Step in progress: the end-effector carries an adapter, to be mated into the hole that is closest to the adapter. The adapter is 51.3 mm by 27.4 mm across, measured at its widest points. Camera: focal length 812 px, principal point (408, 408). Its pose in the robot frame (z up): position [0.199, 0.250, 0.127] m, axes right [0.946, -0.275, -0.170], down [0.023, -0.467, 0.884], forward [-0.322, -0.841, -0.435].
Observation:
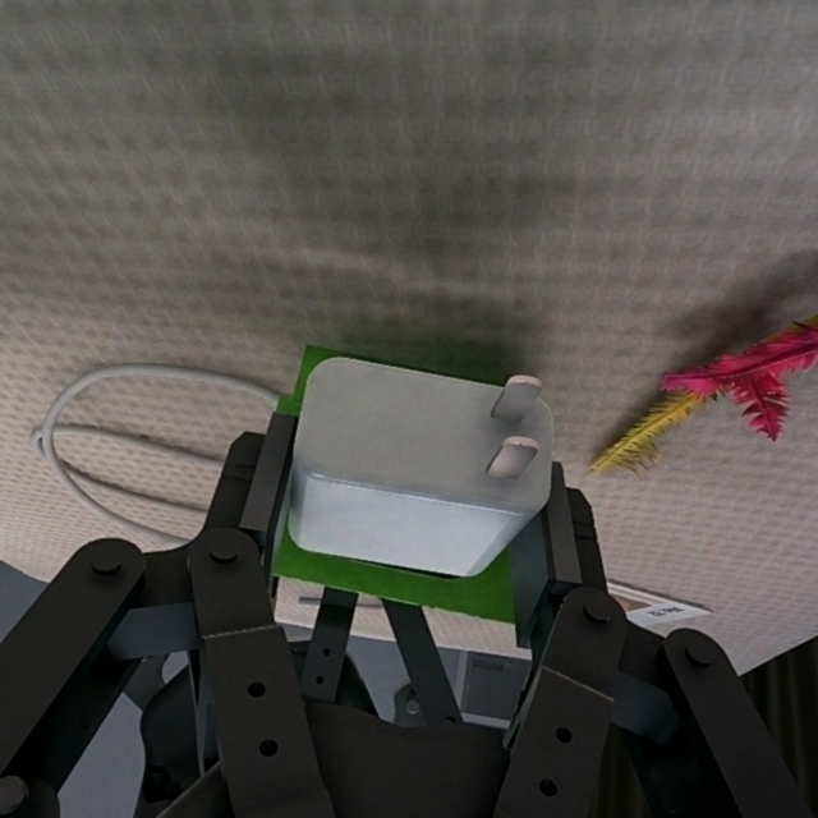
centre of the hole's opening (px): (391, 514)
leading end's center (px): (393, 513)
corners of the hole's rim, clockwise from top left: (307, 441), (497, 481), (477, 587), (283, 547)
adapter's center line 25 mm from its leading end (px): (408, 479)
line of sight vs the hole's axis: 2°
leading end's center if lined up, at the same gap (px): (393, 512)
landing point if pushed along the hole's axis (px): (391, 514)
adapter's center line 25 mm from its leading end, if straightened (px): (397, 510)
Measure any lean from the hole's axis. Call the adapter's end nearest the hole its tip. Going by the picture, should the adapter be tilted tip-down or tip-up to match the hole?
tip-up
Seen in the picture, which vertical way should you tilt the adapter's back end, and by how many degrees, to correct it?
Down, 17°
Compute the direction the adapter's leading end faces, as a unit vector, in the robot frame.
[-0.42, -0.91, 0.02]
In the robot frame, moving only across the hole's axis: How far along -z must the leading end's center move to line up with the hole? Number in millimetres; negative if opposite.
0.1
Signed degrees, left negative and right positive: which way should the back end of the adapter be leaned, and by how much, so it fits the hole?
-6°
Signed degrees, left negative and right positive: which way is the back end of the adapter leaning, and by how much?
+6°
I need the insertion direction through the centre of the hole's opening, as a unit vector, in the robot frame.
[-0.37, -0.89, -0.29]
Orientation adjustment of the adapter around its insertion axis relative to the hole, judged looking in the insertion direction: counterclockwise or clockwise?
clockwise
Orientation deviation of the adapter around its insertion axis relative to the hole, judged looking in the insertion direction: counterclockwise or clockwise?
counterclockwise
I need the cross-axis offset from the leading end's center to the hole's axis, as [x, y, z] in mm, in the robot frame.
[0.0, 0.0, -0.1]
